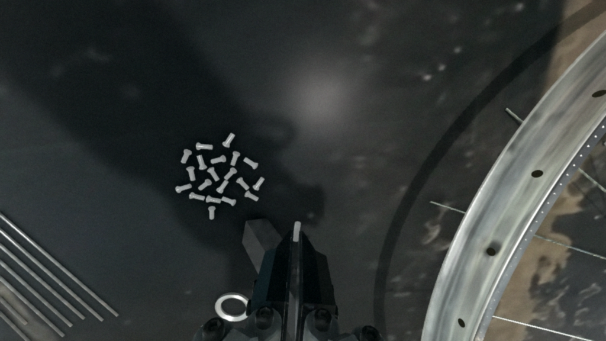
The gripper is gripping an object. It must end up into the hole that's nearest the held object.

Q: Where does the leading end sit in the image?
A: [295, 239]
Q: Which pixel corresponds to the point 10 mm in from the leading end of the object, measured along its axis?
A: [297, 226]
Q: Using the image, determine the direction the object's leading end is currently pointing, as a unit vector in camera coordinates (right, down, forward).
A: [-0.13, 0.94, 0.32]
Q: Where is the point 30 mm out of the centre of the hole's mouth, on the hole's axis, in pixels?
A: [300, 232]
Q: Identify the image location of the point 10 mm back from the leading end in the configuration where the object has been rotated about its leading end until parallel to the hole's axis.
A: [299, 226]
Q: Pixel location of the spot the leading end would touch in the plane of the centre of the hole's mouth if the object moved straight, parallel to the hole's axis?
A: [286, 271]
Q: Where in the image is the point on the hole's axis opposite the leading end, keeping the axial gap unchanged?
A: [299, 238]
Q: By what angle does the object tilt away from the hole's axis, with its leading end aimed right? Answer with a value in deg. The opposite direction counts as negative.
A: 6
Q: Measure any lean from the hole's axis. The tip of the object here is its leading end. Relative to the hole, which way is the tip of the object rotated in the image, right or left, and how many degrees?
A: Right, 6 degrees
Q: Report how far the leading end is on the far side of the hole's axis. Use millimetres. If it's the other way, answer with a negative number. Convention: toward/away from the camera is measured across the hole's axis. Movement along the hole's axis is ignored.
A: -2
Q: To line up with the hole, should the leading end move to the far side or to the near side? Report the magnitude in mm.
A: Far side, 2 mm
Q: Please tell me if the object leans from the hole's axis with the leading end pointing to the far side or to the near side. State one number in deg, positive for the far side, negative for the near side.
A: 3
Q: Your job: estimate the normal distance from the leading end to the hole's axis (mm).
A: 3 mm
